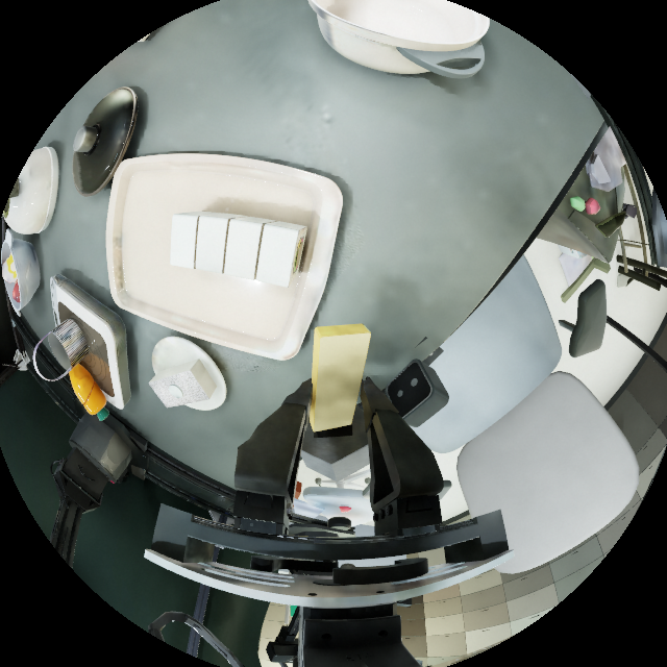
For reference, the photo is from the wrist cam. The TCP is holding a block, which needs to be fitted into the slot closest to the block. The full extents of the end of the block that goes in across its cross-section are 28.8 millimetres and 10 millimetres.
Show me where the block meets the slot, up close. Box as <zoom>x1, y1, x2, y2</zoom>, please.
<zoom>230, 290, 420, 480</zoom>
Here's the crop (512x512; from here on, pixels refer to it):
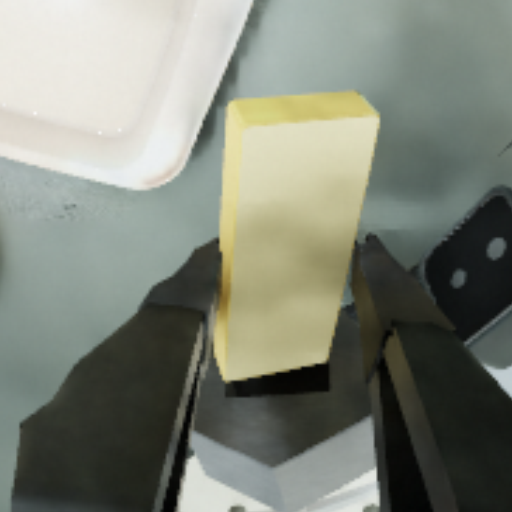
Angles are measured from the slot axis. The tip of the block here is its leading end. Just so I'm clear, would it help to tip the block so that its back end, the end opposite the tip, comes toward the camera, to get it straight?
No
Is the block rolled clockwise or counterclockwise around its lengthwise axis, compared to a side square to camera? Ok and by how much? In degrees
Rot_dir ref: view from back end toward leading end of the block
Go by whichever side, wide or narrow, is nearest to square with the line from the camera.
24° counterclockwise
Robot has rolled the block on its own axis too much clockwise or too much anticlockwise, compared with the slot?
anticlockwise
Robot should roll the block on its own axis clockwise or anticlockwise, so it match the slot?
clockwise
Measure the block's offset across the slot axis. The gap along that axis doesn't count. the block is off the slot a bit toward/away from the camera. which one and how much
toward, 2.6 mm
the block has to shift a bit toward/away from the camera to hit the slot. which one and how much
away, 2.6 mm
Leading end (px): [270, 358]
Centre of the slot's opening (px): [277, 380]
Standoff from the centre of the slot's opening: 12.9 mm
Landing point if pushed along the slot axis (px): [278, 387]
